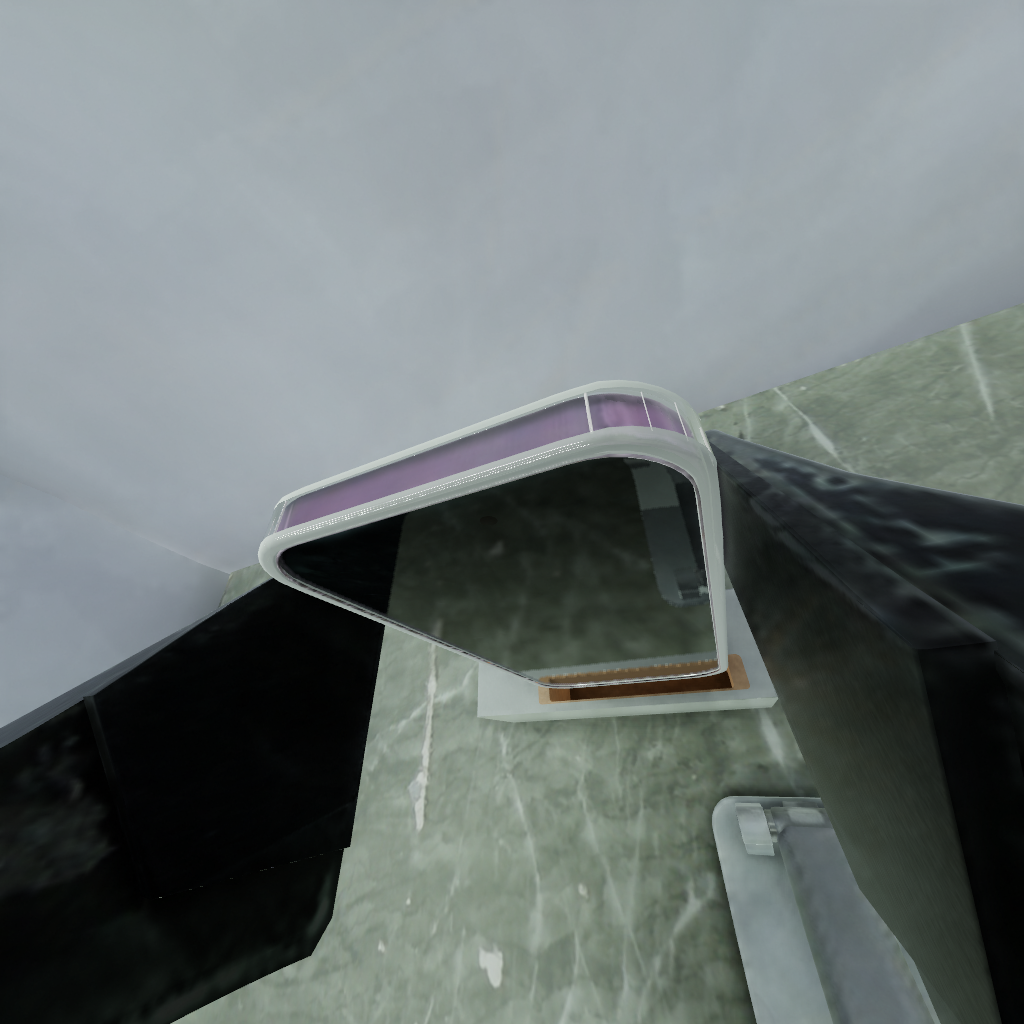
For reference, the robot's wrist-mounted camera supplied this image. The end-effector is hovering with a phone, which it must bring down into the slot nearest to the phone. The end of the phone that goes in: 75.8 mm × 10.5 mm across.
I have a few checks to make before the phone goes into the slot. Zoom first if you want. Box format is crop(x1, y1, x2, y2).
crop(390, 330, 930, 870)
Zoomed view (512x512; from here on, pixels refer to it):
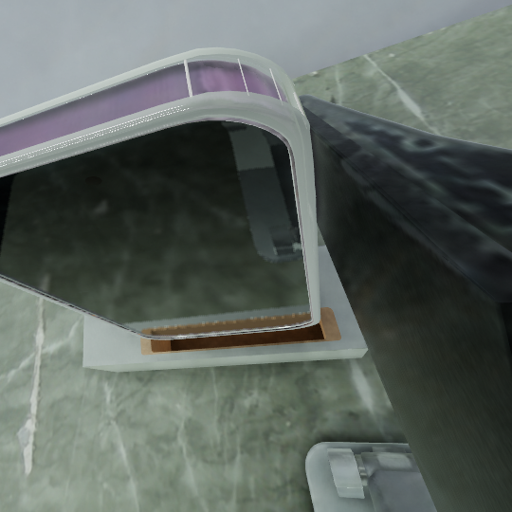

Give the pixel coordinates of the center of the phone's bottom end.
(226, 323)

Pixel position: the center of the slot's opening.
(229, 332)

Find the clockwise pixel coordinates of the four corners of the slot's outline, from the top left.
(149, 327), (318, 310), (326, 339), (151, 352)

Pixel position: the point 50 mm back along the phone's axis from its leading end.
(198, 297)

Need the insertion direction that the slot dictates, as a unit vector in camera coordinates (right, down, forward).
[0.44, 0.47, 0.76]

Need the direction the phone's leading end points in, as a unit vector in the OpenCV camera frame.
[0.43, 0.49, 0.76]

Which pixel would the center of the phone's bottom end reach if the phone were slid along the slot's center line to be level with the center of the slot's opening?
(227, 323)

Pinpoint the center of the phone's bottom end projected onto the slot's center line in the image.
(228, 332)

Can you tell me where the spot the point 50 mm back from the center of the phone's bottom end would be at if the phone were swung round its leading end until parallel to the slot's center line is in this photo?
(197, 300)

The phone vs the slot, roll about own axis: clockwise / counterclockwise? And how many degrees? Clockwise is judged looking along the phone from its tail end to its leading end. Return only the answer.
0 degrees

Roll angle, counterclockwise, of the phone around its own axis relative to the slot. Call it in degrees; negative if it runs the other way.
0

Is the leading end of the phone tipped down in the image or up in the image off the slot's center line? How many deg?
down, 1 degree

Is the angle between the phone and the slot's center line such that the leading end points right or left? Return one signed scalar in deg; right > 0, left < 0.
-1

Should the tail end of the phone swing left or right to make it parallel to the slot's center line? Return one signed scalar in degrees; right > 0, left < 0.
-1

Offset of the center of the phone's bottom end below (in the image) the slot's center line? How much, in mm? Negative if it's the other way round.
-3.8

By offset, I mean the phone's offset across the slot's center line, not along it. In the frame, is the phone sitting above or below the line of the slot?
Above

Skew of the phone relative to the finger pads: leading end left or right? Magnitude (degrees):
0 degrees
